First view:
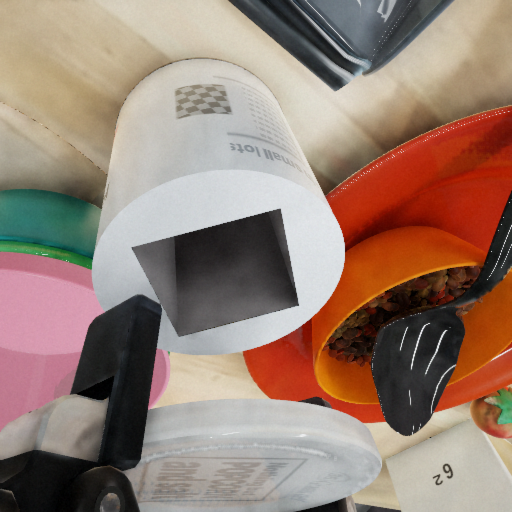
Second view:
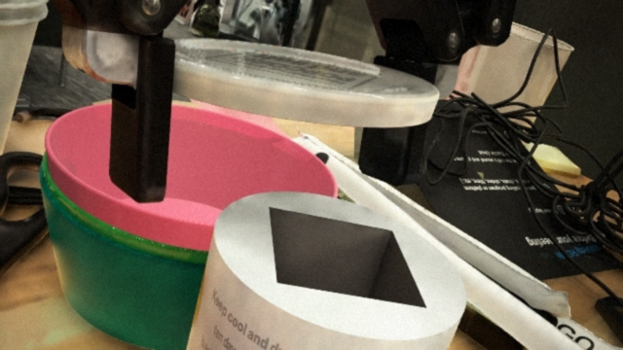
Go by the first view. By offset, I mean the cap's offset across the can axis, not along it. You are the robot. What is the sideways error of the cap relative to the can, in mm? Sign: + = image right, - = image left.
-6.0 mm

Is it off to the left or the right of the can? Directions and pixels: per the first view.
left

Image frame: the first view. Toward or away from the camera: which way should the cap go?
Toward the camera

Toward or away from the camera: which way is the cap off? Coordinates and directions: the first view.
Away from the camera

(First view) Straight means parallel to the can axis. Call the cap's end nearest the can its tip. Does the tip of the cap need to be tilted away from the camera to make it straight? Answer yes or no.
yes

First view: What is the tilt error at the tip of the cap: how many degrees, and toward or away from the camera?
7° toward the camera

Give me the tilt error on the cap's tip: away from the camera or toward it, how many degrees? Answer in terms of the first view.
Toward the camera, 7°

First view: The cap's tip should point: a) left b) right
a
